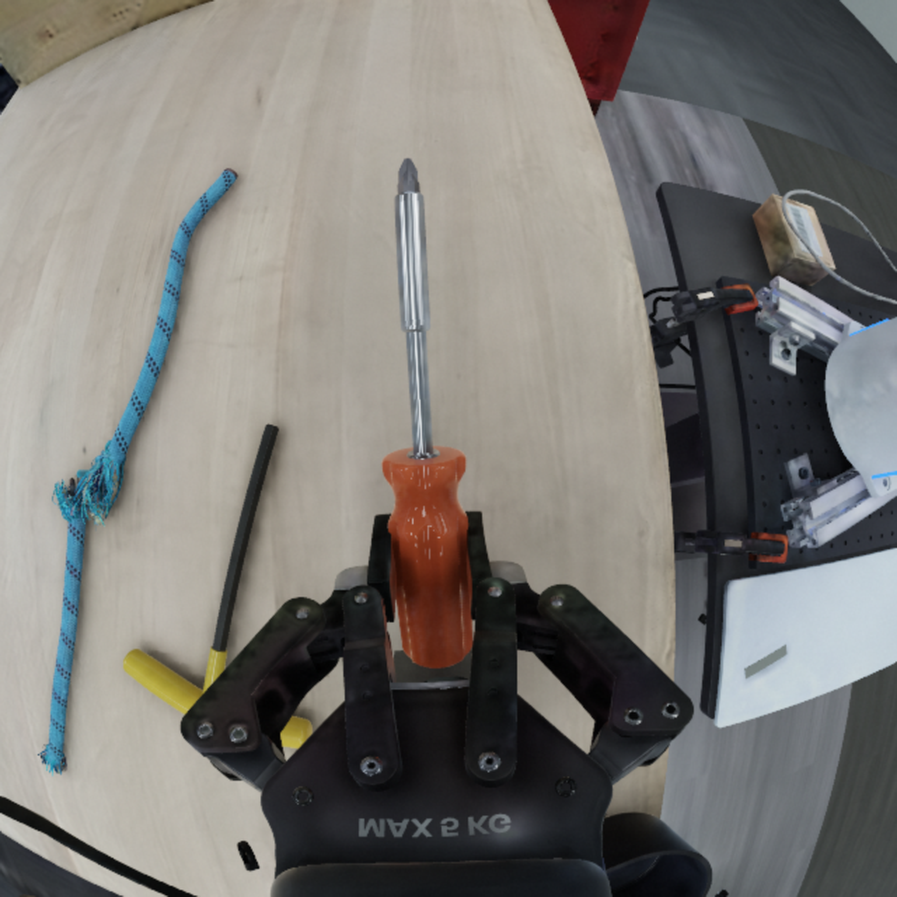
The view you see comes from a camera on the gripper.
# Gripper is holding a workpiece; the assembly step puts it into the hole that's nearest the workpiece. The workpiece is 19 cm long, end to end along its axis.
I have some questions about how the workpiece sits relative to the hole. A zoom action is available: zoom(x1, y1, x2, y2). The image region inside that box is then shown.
zoom(220, 450, 610, 840)
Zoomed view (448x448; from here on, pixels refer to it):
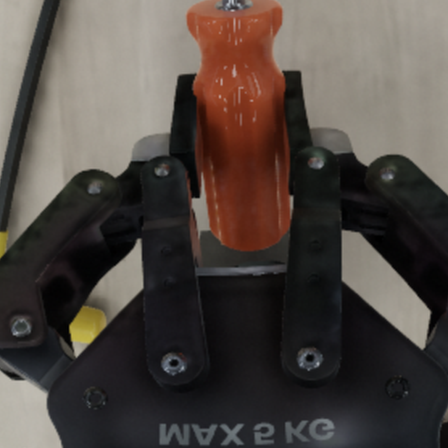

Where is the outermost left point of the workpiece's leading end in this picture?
(214, 233)

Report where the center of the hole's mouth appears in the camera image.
(260, 288)

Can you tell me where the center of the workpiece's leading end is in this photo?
(250, 230)

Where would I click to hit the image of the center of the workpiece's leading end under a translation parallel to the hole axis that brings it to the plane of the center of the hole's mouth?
(253, 252)

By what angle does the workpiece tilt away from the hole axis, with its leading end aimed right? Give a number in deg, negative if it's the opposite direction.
-1

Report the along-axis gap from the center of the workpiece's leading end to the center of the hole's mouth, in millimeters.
10.8 mm

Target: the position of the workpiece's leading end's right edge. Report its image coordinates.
(286, 227)

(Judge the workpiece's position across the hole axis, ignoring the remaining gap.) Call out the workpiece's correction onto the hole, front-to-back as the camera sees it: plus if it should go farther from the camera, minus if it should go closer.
-20.1 mm

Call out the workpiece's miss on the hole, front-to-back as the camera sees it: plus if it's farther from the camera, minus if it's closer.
+20.1 mm

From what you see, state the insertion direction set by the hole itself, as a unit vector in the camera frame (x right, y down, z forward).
[0.07, 0.97, 0.25]

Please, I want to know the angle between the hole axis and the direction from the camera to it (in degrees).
45°
